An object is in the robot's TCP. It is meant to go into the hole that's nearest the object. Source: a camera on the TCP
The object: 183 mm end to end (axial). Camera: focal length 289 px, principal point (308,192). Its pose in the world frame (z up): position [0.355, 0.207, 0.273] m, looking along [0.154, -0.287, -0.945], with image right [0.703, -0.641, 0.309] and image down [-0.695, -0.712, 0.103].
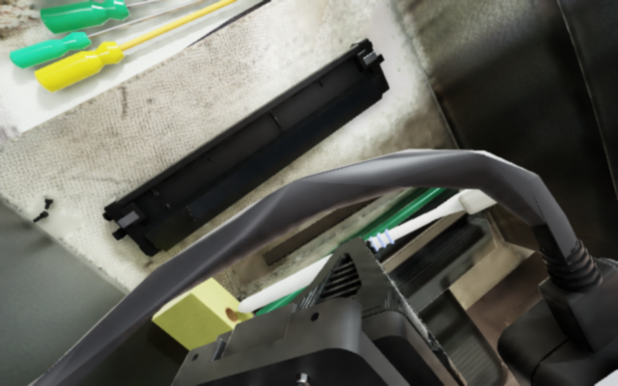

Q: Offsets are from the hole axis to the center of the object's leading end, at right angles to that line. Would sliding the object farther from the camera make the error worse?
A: Yes
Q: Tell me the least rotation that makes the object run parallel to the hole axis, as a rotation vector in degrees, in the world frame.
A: [-2, 2, 3]
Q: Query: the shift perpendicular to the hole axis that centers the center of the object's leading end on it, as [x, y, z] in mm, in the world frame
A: [-0.7, 0.8, 1.3]
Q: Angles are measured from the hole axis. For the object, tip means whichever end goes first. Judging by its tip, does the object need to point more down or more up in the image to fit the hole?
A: down
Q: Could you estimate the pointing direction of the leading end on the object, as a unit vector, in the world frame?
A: [-0.85, 0.07, -0.52]
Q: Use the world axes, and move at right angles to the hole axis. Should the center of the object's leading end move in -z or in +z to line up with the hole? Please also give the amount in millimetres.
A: 1.3 mm +z
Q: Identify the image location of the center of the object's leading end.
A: (239,309)
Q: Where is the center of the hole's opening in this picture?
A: (231,314)
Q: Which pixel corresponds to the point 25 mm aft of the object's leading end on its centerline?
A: (266,296)
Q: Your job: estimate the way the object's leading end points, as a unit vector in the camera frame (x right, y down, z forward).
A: [-0.80, 0.49, 0.34]
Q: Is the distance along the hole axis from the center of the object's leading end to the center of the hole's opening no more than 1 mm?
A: No
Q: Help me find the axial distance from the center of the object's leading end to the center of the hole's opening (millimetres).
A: 6.9
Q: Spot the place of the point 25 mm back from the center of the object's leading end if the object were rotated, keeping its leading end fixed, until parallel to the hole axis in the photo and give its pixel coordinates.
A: (264,294)
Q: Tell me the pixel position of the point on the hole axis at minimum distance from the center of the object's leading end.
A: (237,310)
